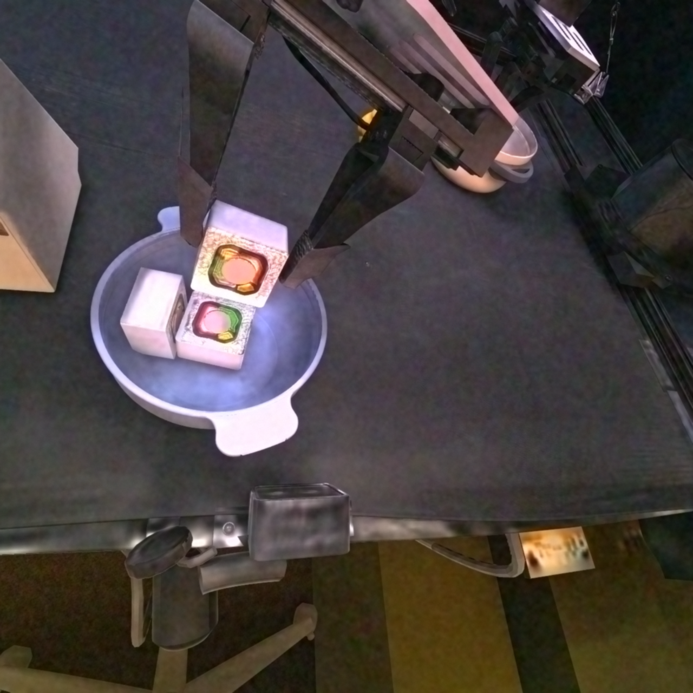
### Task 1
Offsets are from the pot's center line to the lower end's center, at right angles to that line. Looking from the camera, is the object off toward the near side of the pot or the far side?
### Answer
Far side
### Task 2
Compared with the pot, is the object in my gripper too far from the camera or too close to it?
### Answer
It's too far from the camera.
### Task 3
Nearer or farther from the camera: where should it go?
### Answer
nearer
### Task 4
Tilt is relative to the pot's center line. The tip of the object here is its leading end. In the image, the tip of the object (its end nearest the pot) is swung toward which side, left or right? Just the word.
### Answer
left
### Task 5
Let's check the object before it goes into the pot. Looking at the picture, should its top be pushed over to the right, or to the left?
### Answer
Left
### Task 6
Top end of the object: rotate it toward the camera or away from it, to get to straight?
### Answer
Toward
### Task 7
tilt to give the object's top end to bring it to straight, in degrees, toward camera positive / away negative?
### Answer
+11°
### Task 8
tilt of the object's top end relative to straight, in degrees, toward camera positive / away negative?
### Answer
-11°
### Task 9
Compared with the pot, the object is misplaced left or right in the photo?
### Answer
Right
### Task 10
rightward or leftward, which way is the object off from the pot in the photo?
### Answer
rightward
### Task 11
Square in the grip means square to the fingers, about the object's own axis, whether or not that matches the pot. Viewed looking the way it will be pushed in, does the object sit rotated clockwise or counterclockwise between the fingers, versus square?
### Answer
counterclockwise
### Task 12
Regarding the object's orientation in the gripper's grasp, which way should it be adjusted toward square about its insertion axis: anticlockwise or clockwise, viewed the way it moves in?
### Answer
Clockwise
